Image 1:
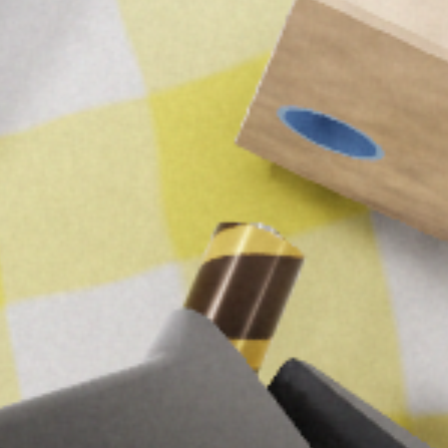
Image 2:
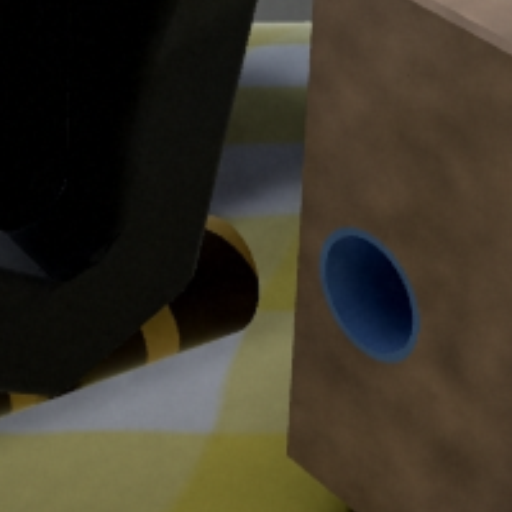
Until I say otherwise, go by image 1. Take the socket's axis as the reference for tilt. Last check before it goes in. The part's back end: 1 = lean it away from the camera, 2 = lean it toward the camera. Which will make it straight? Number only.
1

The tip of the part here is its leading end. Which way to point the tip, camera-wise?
Toward the camera.

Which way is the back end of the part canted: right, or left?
It's canted right.

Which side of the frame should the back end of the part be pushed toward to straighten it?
Left

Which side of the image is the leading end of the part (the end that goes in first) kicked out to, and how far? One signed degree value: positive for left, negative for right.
2°

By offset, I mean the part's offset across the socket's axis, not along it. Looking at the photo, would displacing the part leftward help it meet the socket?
No

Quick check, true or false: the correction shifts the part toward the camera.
False

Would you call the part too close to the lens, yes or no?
Yes

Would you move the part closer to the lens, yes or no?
No
